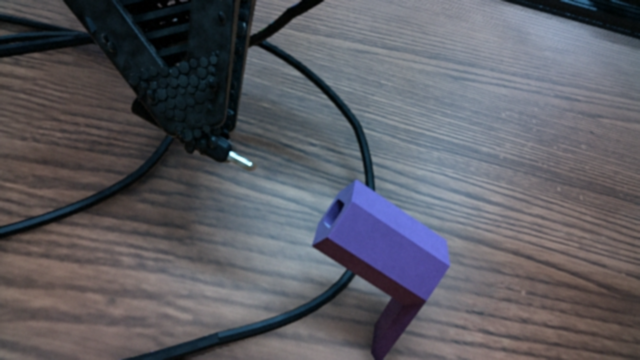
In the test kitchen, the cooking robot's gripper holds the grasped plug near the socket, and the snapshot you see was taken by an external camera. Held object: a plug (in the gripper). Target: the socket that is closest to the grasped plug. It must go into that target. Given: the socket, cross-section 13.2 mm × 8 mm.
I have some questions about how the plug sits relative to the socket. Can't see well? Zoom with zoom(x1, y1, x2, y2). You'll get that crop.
zoom(90, 40, 410, 360)
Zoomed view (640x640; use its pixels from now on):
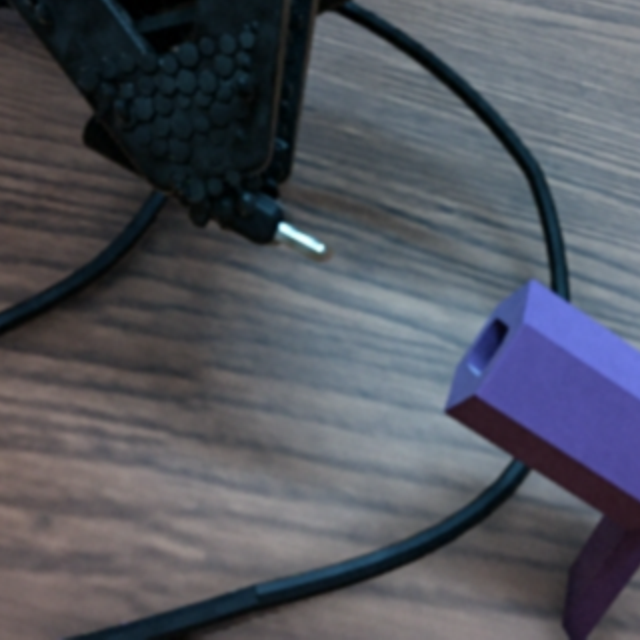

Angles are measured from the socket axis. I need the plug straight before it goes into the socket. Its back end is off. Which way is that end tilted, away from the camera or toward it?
Away from the camera.

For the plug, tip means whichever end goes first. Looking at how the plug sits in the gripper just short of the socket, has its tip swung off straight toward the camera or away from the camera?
Its tip has swung 7° toward the camera.

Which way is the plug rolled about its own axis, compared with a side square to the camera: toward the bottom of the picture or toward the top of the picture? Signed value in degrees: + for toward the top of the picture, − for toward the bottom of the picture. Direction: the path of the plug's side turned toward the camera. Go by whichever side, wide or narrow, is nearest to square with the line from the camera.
-3

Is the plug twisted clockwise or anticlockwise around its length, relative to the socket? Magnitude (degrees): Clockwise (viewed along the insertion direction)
0°

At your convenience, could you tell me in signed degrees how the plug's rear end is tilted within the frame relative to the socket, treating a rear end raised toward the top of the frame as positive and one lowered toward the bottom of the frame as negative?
-4°

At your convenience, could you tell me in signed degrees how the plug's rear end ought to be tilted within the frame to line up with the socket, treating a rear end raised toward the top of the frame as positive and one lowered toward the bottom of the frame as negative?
+4°
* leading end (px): [329, 257]
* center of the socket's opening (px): [487, 345]
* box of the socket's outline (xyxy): [467, 318, 508, 375]
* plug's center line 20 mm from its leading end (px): [198, 184]
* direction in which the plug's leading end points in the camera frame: [0.87, 0.49, 0.04]
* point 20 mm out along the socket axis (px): [368, 267]
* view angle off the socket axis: 77°
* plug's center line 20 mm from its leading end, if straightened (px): [200, 173]
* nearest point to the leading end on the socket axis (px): [336, 246]
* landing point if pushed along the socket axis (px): [482, 357]
